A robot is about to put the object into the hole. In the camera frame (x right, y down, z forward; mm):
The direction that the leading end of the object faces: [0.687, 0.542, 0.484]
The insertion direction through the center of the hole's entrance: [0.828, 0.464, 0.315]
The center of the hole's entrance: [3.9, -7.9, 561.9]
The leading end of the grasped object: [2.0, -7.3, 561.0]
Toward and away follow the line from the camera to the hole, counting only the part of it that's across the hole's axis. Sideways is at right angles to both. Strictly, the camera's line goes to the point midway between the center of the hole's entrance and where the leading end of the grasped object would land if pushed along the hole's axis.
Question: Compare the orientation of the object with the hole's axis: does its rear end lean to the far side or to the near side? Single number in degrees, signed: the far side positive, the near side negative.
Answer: -10.8
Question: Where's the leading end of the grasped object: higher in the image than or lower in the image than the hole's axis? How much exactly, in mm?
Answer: 1 mm lower
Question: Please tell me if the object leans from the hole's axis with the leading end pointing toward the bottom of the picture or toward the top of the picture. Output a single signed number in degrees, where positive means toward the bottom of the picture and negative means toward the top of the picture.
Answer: 8.1
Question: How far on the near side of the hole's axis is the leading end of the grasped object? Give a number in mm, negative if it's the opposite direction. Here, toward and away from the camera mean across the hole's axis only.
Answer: 0
